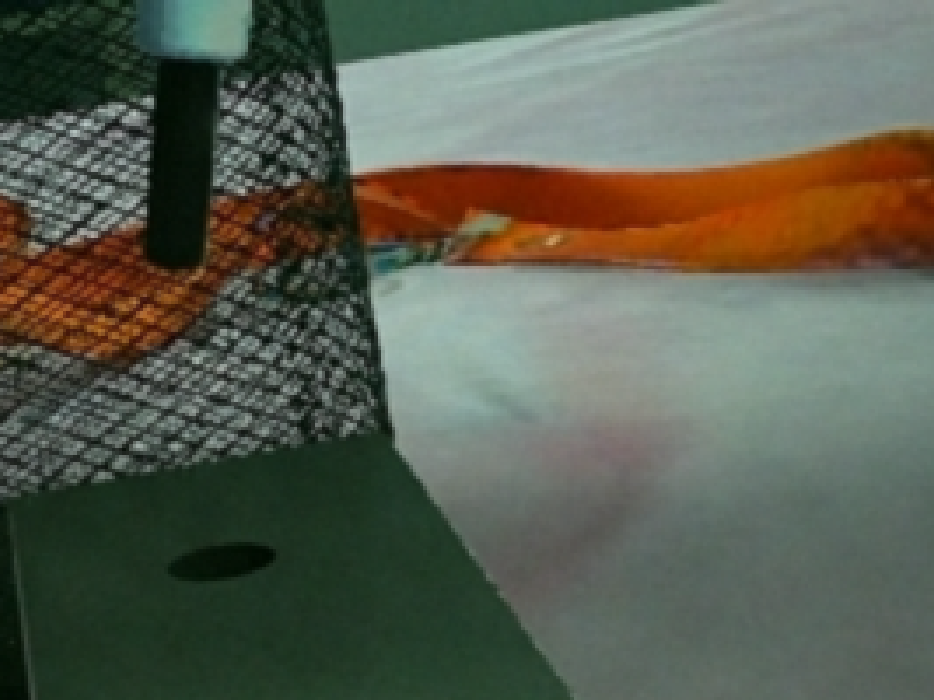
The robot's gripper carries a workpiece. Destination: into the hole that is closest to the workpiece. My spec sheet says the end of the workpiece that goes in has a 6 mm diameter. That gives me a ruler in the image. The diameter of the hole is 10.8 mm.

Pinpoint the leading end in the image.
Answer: (173, 268)
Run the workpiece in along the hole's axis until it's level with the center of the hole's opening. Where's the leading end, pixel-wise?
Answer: (221, 570)
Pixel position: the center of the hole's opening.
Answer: (221, 562)
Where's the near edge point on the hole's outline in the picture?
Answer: (224, 579)
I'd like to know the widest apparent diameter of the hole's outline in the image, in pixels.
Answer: 111 px
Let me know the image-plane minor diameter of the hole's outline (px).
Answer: 35 px
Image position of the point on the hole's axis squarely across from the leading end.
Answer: (175, 263)
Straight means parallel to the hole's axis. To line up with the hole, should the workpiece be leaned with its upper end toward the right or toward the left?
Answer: Its upper end should be leaned toward the left.
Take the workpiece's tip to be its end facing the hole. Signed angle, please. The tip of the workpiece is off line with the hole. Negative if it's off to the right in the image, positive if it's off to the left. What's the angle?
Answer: 13°
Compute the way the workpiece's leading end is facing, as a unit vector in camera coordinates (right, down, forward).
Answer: [-0.08, 0.95, 0.31]
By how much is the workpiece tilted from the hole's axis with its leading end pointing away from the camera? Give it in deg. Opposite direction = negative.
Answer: -2
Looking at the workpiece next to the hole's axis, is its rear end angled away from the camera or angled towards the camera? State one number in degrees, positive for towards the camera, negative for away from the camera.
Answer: -2
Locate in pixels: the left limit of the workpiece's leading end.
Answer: (141, 266)
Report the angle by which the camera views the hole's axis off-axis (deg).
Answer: 72 degrees
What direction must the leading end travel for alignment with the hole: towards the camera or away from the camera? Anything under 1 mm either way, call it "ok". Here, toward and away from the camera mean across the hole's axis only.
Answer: away
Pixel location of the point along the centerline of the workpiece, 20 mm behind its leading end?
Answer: (191, 47)
